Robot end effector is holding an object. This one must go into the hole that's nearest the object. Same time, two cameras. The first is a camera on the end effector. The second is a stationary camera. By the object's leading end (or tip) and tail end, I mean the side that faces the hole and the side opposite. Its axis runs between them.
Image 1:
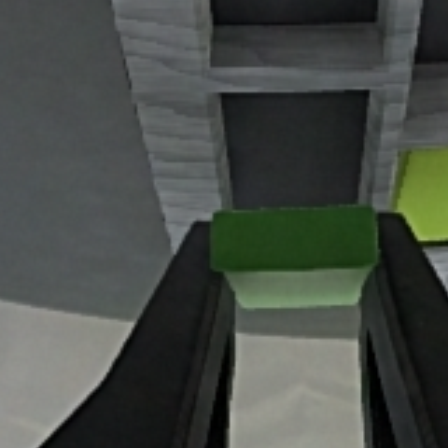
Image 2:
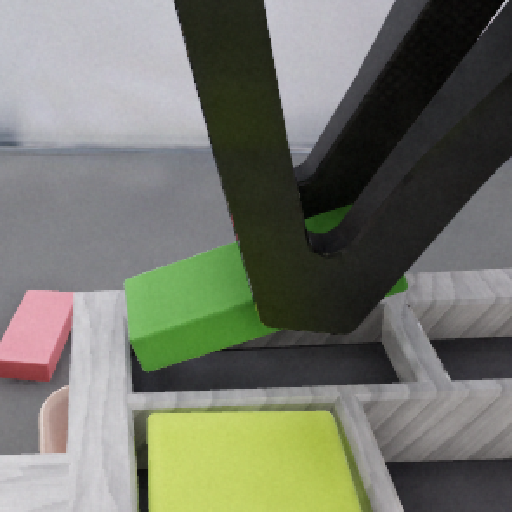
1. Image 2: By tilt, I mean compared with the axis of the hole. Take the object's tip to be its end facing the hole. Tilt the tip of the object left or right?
Left
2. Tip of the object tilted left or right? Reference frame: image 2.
Right
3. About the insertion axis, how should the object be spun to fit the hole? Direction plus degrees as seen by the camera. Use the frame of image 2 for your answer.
CW 1.7°
